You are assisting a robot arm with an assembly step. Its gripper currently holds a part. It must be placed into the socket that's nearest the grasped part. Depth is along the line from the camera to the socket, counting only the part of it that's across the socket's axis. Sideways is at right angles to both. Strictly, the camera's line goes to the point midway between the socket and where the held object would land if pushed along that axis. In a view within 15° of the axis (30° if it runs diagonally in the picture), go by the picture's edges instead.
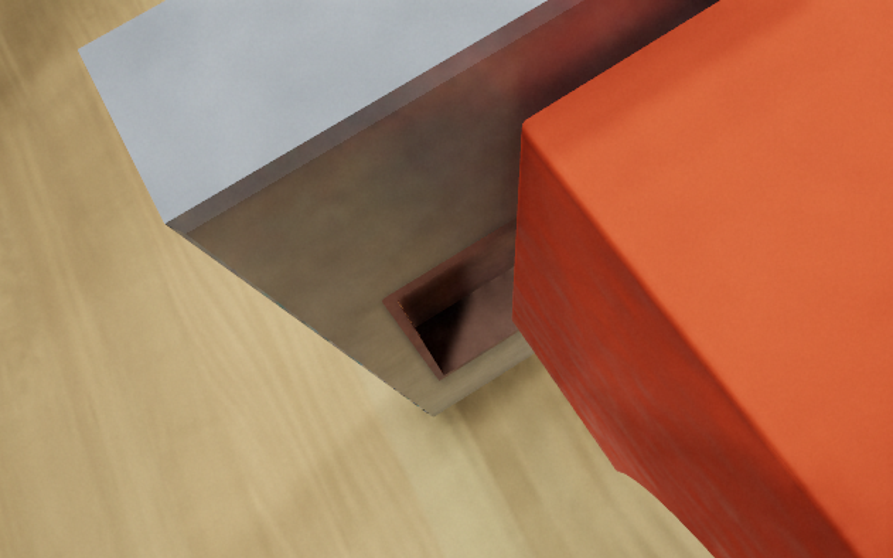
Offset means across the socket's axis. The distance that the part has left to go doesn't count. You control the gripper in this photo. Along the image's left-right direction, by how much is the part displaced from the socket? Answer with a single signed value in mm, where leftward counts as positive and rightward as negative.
-25 mm
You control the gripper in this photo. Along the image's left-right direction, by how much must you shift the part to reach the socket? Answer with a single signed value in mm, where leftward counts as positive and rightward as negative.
+25 mm
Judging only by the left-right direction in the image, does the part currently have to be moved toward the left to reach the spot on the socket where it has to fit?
Yes
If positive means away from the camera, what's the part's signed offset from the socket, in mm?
-27 mm
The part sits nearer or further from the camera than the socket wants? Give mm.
Nearer, 27 mm.
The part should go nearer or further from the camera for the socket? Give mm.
Further, 27 mm.
